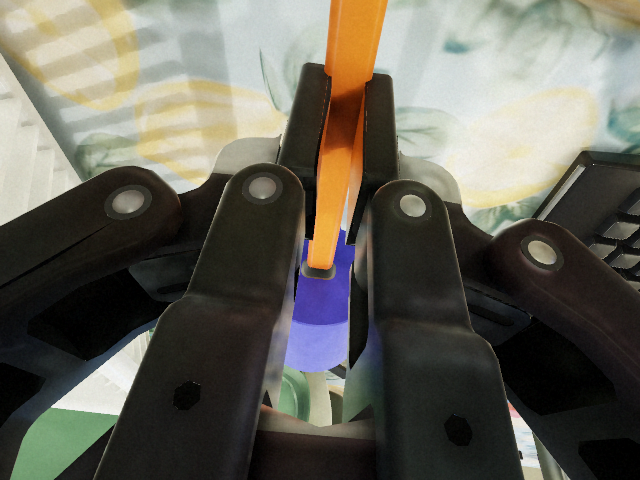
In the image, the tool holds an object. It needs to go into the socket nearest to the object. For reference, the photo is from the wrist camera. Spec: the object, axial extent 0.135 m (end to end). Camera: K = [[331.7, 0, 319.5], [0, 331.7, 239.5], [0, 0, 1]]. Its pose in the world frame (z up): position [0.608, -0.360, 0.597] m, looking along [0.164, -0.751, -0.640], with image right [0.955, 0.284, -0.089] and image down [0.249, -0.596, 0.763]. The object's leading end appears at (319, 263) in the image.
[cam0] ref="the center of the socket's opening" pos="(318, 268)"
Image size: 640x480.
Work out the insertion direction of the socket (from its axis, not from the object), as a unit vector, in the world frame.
[0.21, -0.98, 0.00]
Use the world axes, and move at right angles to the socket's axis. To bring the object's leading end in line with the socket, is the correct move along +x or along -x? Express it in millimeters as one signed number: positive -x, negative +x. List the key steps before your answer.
Move right ≈ -0.1 mm, along [0.98, 0.21, 0.01]
Move farther from the camera ≈ -1.5 mm, along [0.01, 0.00, -1.00]
x: -0.1 × 0.98 + -1.5 × 0.01 = -0.1 mm
So: +0.1
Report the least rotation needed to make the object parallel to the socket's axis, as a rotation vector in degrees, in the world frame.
[-5, -1, 0]
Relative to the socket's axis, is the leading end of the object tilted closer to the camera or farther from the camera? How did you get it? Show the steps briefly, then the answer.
Leading end at (319, 263)
50 mm back along its center line: (331, 183)
If it were straight, that would be at (331, 174)
The difference has a component of 8.2 px closer to the camera
At about 2.02 px/mm, that's 8.2 / 2.02 = 4.1 mm
Its tail end leans asin(4.1 / 50) = 5° that way, so its leading end points farther from the camera
So: farther
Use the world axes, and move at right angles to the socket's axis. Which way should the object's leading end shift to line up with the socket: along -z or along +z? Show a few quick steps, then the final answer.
Move right ≈ -0.1 mm, along [0.98, 0.21, 0.01]
Move farther from the camera ≈ -1.5 mm, along [0.01, 0.00, -1.00]
z: -0.1 × 0.01 + -1.5 × -1.0 = 1.5 mm
So: +z
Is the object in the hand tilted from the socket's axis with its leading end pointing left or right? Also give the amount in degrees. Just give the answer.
1 deg left
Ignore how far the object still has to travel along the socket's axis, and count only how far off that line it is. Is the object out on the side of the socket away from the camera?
Yes
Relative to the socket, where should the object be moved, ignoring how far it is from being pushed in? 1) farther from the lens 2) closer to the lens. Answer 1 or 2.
2
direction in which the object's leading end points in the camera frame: [-0.08, 0.57, 0.82]
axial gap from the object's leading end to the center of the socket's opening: 1.8 mm
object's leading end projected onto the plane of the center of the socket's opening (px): (319, 266)
